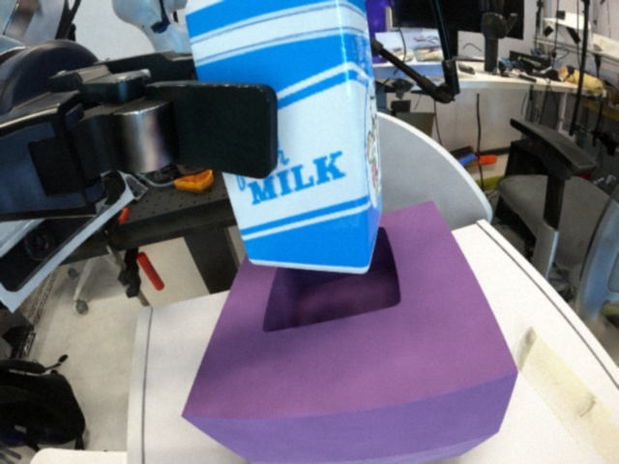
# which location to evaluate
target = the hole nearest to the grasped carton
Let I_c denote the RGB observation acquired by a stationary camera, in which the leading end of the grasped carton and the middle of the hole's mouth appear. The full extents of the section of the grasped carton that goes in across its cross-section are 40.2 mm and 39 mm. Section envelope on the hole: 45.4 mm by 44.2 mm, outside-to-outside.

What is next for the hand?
Tilt the grasped carton's rear end 12° left and 6° away from the camera, pivoting on its leading end. Turn it 13° counterclockwise, as seen from its rear end. Shift the grasped carton 2 mm left and 7 mm toward the camera. Then slide it straight in.
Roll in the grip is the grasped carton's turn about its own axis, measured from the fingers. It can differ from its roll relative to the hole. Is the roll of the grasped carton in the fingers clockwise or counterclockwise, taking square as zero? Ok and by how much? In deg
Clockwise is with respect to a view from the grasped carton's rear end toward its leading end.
0°
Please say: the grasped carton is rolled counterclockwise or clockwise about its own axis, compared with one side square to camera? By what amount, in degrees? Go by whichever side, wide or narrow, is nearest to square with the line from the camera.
Clockwise, 20°
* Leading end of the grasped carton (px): (321, 235)
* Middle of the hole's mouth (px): (329, 273)
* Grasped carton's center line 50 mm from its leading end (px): (298, 89)
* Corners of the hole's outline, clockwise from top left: (280, 253), (385, 224), (404, 303), (259, 333)
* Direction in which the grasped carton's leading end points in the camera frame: [0.15, 0.83, 0.54]
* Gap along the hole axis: 11 mm
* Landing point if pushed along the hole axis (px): (331, 260)
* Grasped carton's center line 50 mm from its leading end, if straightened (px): (261, 98)
